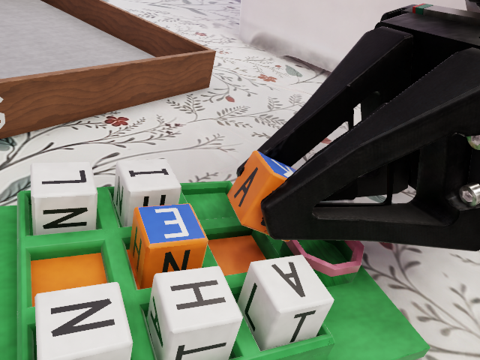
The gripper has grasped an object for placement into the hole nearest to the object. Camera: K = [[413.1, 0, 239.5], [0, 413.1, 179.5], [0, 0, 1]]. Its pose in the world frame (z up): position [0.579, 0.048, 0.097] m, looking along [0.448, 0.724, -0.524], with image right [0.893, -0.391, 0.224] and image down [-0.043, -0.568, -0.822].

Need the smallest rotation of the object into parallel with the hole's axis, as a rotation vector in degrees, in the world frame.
[5, -21, 0]
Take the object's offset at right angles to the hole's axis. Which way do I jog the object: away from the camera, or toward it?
away
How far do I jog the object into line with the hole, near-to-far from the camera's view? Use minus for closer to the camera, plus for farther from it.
+3 mm
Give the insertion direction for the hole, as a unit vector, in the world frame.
[0.00, 0.00, -1.00]
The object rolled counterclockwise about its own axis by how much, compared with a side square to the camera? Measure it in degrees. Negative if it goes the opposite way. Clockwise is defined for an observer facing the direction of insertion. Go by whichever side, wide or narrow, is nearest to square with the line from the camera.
32
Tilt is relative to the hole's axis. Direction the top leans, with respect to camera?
Away from the camera.
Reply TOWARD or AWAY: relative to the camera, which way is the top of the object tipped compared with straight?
AWAY
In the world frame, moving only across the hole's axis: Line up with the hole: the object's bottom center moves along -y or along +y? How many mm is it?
+y, 4 mm
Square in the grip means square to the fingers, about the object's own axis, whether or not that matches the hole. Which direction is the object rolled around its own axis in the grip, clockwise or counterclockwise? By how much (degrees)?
clockwise, 6°
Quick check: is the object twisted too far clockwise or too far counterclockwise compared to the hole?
clockwise
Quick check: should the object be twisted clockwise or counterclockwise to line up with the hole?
counterclockwise
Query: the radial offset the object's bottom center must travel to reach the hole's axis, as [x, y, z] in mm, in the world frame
[-0.1, 3.7, 0.0]
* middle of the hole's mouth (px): (240, 247)
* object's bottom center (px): (256, 219)
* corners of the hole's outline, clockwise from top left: (201, 229), (255, 224), (282, 265), (223, 275)
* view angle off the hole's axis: 50°
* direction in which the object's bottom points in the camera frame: [-0.50, 0.83, 0.26]
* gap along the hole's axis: 17 mm
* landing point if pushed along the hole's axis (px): (245, 254)
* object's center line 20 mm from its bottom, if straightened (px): (271, 171)
